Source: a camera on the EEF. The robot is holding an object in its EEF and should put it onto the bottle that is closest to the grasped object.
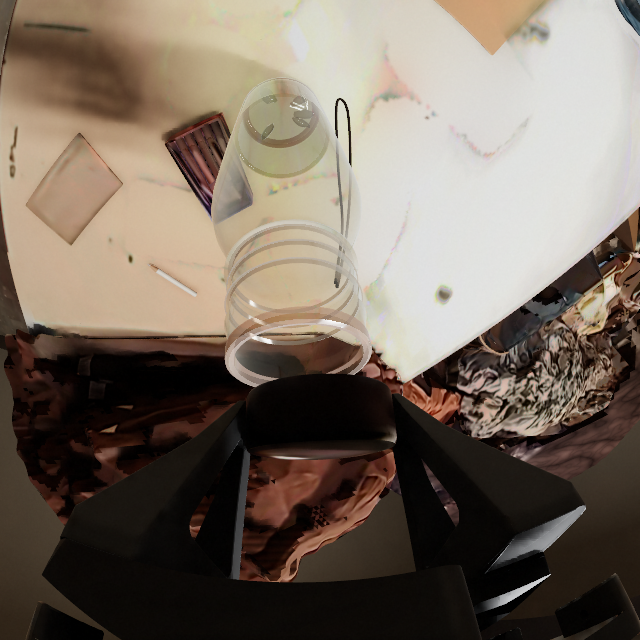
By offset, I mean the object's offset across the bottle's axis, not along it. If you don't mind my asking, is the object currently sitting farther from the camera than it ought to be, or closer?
farther
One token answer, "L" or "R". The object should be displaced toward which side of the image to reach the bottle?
L
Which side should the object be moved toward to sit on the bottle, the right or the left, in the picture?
left
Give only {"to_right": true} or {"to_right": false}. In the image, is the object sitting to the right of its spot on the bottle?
{"to_right": true}
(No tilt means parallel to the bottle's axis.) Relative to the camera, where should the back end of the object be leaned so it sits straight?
Toward the camera
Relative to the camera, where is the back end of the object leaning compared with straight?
Away from the camera
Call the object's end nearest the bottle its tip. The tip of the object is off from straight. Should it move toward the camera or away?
away
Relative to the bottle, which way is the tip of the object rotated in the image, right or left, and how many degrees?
Right, 4 degrees
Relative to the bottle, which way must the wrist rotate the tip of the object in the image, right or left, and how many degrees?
Left, 4 degrees
